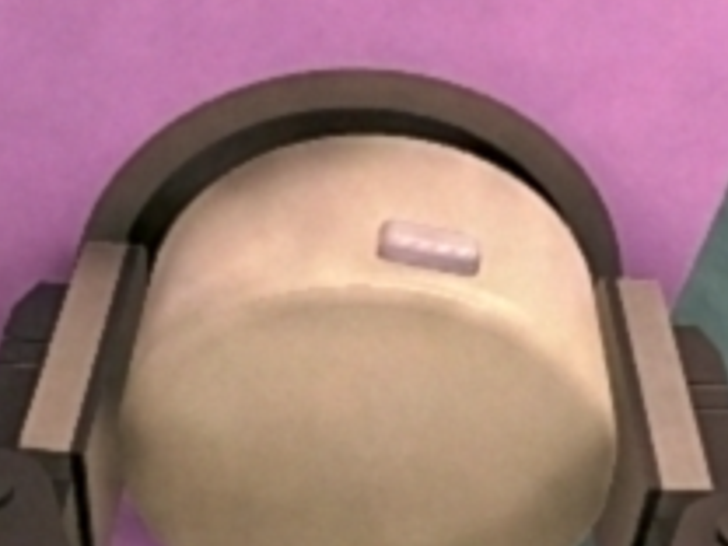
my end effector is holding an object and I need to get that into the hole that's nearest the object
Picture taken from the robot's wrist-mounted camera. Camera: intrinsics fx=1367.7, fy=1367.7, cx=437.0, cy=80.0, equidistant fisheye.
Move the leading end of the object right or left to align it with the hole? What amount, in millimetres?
left, 2.6 mm
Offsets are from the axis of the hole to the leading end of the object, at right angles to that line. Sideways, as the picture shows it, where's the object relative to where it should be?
Too far right
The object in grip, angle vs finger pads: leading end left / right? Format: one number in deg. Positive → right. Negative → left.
0
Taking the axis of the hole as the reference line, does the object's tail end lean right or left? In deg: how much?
left, 4°
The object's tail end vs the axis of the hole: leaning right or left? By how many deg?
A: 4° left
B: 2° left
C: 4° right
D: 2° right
A
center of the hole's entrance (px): (349, 311)
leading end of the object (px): (370, 322)
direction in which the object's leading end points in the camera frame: [-0.02, -0.50, 0.87]
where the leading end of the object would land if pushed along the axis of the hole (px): (369, 304)
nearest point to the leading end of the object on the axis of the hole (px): (350, 328)
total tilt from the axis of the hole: 4°
